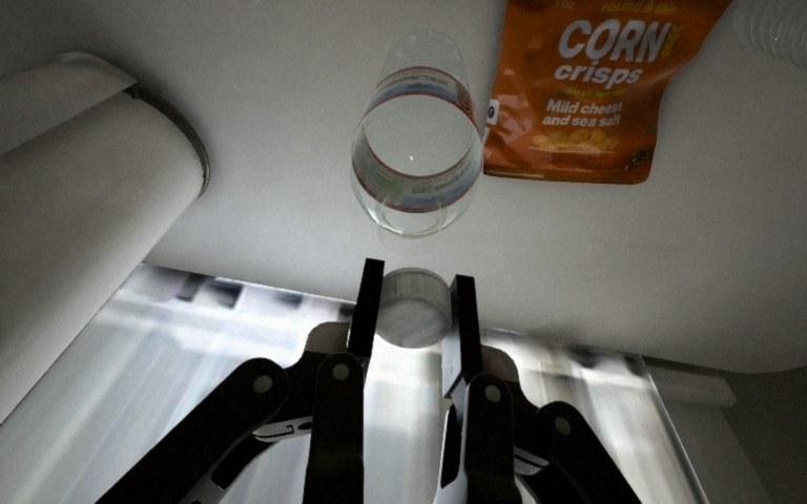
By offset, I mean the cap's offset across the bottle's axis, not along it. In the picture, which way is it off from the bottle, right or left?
right

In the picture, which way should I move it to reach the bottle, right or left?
left

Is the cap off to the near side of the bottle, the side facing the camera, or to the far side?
far

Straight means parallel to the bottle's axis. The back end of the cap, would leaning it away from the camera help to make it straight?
Yes

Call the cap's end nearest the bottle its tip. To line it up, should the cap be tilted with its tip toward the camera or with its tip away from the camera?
Tilt it 6° with its tip toward the camera.
